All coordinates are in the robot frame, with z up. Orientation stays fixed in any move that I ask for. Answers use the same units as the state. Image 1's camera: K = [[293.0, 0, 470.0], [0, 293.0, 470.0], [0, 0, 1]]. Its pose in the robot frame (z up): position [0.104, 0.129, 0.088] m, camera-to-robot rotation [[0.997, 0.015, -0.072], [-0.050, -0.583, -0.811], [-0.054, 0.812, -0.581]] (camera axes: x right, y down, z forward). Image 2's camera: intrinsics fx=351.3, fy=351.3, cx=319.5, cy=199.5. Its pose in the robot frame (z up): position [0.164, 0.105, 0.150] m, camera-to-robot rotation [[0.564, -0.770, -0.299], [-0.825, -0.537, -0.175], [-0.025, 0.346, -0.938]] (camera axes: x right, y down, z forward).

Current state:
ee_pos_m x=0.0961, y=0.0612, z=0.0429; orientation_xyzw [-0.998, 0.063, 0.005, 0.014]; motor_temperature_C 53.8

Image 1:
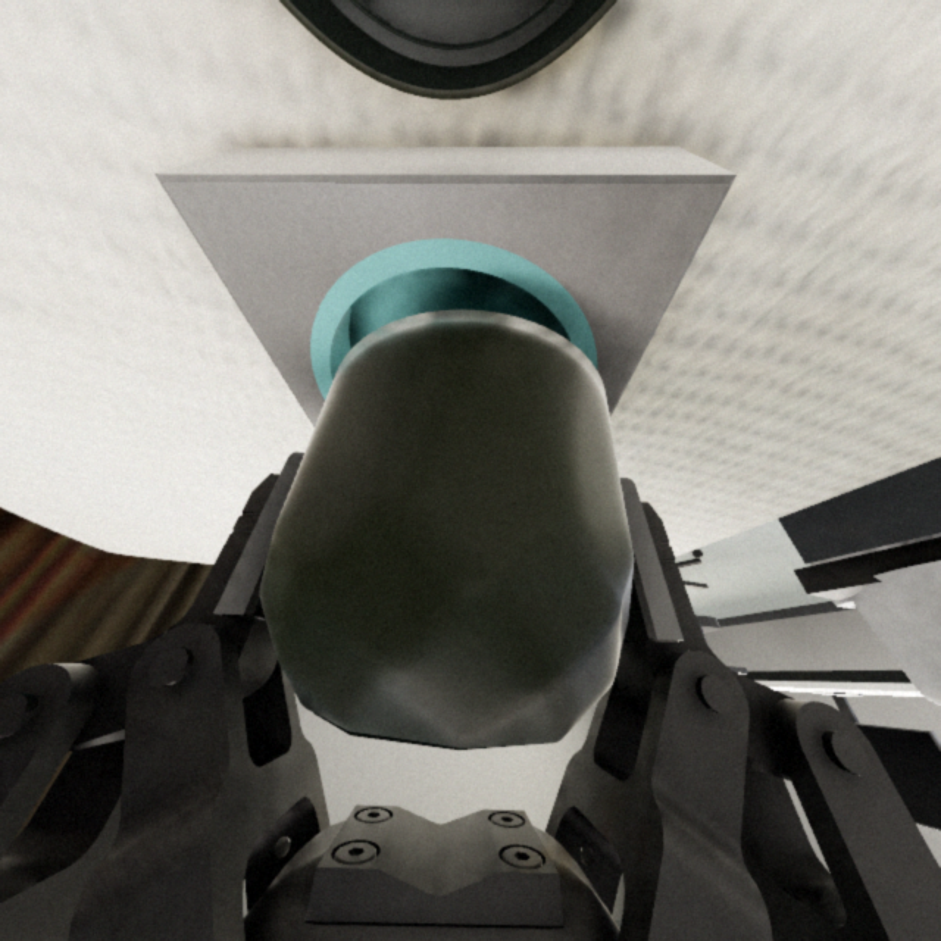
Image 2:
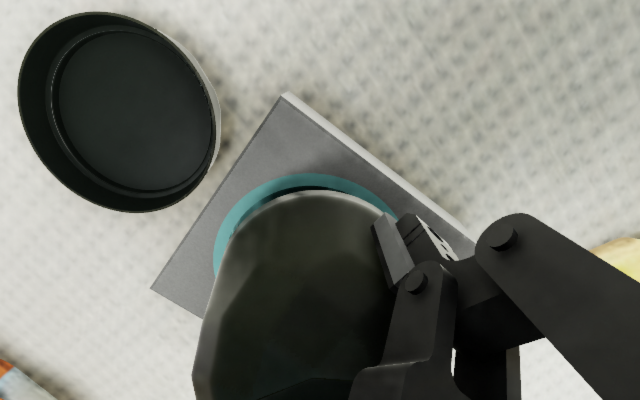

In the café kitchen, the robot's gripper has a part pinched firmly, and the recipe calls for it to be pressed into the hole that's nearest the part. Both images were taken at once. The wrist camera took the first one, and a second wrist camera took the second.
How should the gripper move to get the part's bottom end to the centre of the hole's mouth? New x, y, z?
x=0.0907, y=0.0609, z=0.0290
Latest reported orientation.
[-0.998, 0.063, 0.005, 0.014]
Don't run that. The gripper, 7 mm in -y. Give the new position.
x=0.0961, y=0.0542, z=0.0429
